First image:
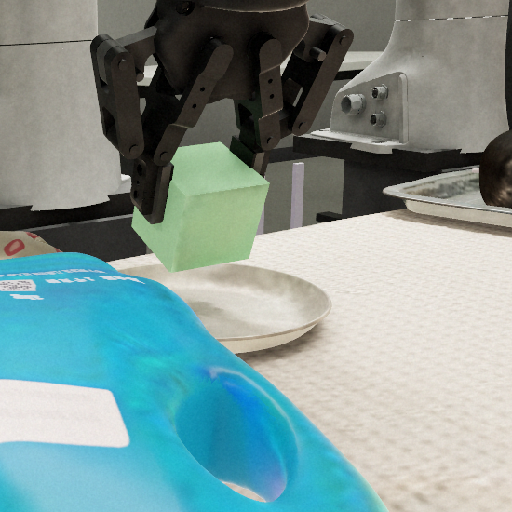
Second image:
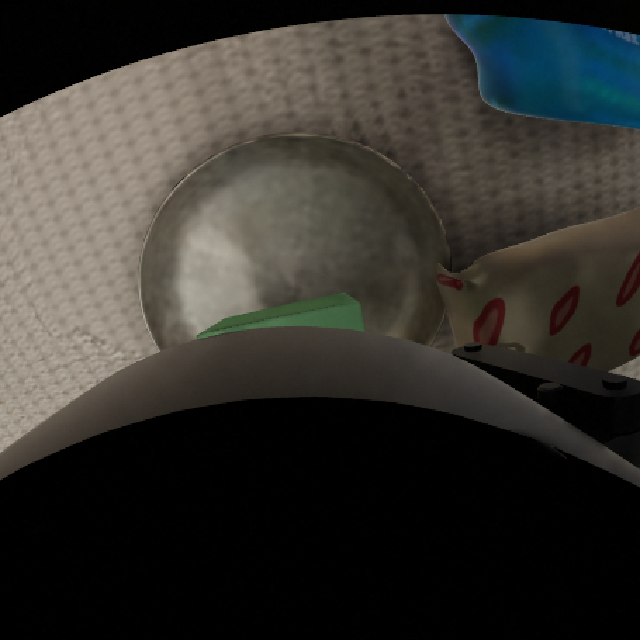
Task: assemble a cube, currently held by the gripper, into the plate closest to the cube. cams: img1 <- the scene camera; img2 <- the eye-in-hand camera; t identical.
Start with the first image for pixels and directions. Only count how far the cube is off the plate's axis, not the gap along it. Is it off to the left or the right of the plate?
left
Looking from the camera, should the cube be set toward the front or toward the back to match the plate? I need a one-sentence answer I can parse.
It should be set toward the front.
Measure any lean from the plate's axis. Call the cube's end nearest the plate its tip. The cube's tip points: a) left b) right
a
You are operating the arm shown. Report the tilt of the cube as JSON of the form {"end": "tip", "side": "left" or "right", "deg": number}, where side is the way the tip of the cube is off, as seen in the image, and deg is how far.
{"end": "tip", "side": "left", "deg": 9}
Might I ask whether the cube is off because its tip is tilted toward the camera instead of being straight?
No
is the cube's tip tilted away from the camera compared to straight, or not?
yes
